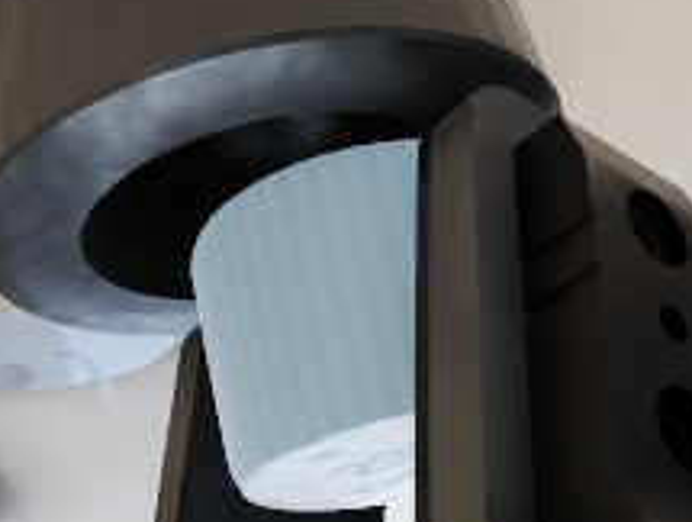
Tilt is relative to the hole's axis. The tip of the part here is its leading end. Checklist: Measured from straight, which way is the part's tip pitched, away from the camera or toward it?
The tip is pitched 3° away from the camera.

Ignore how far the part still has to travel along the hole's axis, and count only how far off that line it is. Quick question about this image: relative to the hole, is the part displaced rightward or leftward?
It's displaced rightward.

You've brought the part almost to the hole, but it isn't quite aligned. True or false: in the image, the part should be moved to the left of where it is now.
True

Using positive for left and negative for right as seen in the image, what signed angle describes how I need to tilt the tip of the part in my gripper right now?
3°

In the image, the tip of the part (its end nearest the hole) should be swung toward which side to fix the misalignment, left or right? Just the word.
left

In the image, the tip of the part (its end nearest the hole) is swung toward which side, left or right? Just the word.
right

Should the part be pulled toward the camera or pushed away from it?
pulled

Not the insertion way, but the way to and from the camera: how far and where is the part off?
2.1 mm too far from the camera
